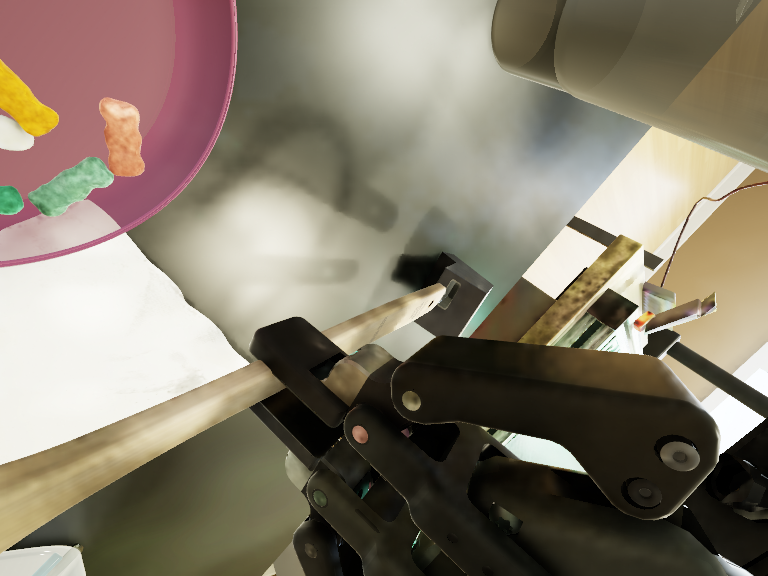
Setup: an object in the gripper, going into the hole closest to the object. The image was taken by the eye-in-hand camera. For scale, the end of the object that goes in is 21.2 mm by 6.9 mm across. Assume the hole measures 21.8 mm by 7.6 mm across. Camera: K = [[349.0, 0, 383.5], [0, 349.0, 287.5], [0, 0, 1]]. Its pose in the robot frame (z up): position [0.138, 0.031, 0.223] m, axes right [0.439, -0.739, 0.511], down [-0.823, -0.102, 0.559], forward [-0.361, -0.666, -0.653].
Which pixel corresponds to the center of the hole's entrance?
[448, 294]
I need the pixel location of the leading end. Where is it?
[437, 295]
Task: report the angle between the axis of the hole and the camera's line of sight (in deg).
18°
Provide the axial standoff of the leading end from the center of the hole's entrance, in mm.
21.0 mm
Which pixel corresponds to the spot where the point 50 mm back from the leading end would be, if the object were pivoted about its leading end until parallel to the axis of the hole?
[413, 311]
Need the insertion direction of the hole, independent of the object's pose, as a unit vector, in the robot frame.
[0.00, -0.88, -0.47]
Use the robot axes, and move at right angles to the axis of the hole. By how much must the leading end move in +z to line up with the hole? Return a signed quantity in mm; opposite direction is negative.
3.6
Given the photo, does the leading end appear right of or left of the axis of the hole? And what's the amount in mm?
Left, 2.7 mm
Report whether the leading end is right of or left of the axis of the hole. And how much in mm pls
Left, 2.7 mm
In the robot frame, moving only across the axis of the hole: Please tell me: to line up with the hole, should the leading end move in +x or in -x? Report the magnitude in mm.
-x, 1.9 mm
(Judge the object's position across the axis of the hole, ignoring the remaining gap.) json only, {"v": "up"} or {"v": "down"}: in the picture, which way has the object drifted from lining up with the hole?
{"v": "up"}
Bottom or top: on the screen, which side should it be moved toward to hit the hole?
bottom
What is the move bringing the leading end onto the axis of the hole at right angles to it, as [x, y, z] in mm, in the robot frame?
[-1.9, -1.9, 3.6]
